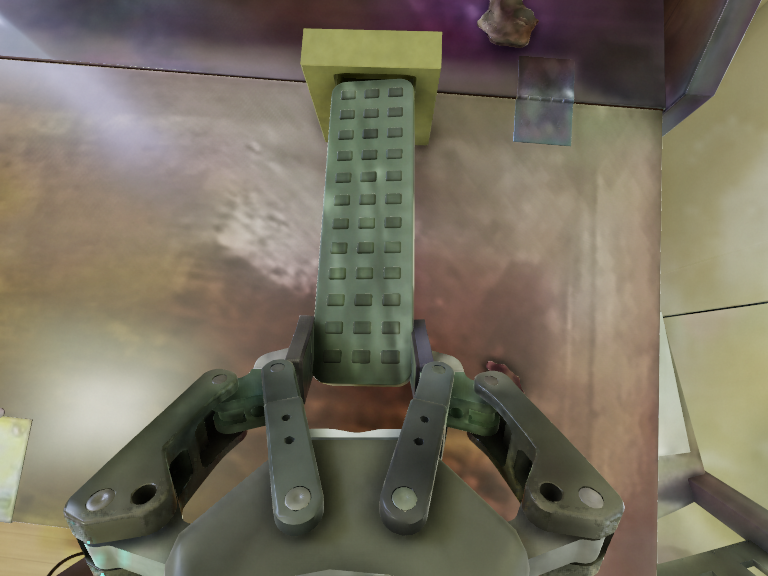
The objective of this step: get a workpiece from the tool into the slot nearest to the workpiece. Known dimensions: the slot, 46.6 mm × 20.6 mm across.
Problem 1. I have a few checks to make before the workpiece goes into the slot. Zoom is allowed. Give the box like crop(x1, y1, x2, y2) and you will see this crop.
crop(50, 40, 510, 500)
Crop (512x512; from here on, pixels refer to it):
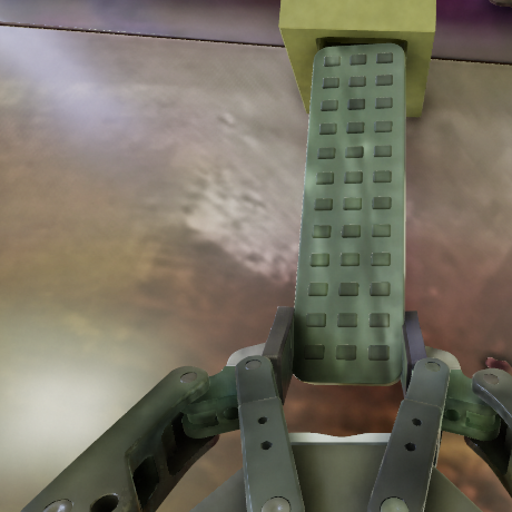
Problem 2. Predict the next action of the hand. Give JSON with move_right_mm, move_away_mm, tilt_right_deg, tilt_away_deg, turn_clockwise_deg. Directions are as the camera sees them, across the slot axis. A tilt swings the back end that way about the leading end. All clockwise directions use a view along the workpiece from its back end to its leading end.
{"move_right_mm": 0.4, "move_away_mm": -0.2, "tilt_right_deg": -1, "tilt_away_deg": 8, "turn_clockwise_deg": 5}
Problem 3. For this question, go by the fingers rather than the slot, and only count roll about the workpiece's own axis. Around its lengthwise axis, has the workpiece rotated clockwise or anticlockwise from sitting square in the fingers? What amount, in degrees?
8 degrees anticlockwise
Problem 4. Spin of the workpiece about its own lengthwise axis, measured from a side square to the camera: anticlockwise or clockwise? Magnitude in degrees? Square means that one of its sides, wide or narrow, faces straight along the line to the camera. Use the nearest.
9 degrees anticlockwise
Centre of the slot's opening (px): [362, 51]
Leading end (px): [361, 57]
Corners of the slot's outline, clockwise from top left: [314, 36], [408, 38], [406, 65], [320, 63]
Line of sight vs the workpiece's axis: 47 degrees
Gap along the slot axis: 0.003 m
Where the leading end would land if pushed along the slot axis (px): [361, 51]
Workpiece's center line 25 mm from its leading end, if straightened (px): [358, 101]
